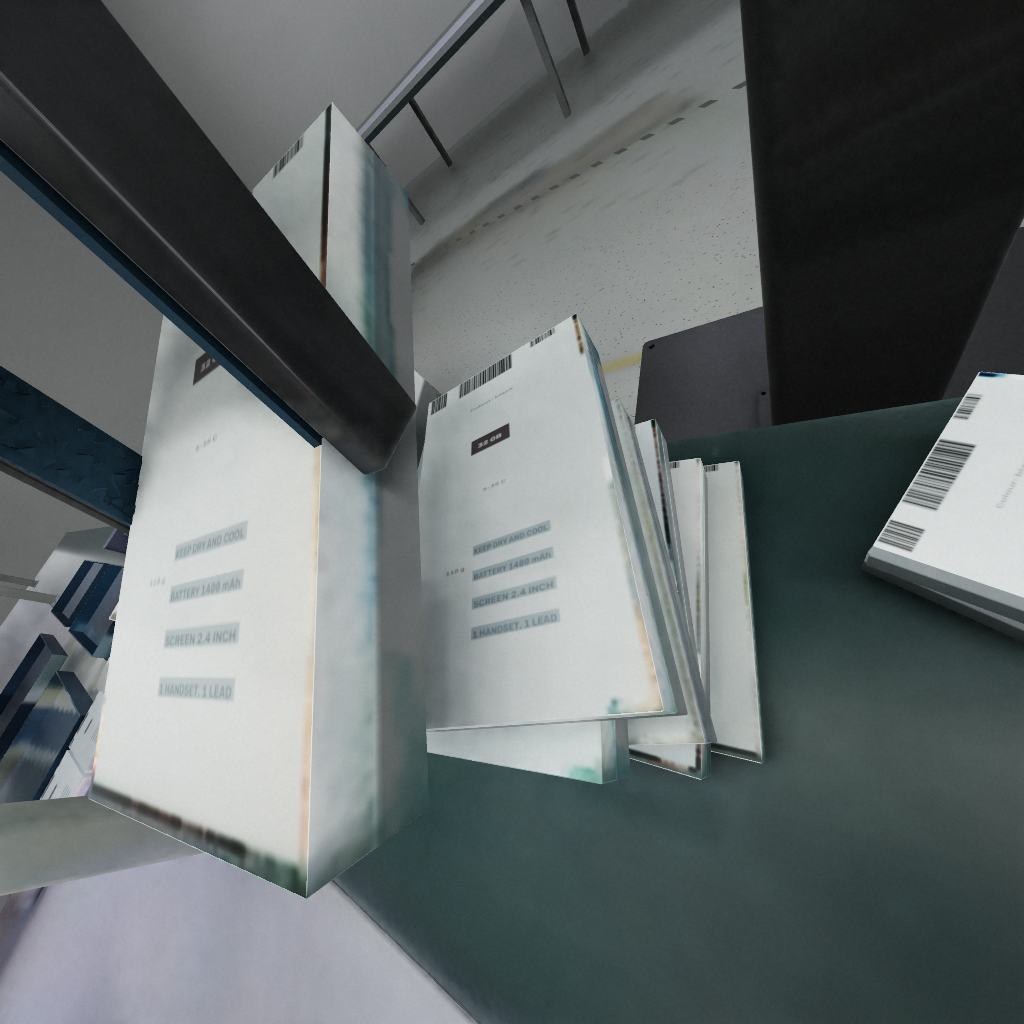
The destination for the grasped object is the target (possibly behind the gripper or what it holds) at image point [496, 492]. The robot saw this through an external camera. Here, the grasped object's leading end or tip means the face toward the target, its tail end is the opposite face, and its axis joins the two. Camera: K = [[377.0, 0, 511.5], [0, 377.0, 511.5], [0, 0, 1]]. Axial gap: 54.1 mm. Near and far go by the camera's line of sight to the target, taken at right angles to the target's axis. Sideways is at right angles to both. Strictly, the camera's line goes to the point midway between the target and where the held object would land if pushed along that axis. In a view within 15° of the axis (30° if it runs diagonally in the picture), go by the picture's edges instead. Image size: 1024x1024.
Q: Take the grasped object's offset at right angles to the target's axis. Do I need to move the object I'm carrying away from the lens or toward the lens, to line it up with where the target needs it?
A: I need to move it toward the lens.

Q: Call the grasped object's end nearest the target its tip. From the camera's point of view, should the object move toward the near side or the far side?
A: Toward the near side.

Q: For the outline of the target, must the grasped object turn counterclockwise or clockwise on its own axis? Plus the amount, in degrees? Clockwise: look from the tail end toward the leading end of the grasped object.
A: Counterclockwise, 6.5°

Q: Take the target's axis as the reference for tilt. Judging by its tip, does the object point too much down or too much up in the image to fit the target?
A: up

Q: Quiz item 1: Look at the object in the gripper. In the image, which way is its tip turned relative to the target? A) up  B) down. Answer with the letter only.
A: A

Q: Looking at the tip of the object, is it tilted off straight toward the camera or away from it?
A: Away

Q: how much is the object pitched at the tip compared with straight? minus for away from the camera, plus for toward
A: -12.1°

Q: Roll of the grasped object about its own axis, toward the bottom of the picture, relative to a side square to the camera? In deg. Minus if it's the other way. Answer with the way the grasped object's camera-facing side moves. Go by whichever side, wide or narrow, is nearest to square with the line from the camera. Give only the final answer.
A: -21.8

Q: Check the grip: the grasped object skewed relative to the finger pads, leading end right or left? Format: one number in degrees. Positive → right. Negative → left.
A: 0.2

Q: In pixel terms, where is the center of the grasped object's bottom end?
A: (305, 481)

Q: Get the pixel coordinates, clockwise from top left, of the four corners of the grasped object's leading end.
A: (245, 324), (408, 192), (429, 810), (205, 760)

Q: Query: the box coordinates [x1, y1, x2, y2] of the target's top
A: [389, 311, 666, 733]

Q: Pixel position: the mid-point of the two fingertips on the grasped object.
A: (259, 487)

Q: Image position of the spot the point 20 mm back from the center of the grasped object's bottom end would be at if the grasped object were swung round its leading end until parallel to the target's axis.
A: (230, 443)

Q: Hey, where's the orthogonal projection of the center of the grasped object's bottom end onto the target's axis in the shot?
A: (383, 401)

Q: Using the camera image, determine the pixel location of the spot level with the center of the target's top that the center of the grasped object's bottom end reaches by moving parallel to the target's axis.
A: (434, 547)
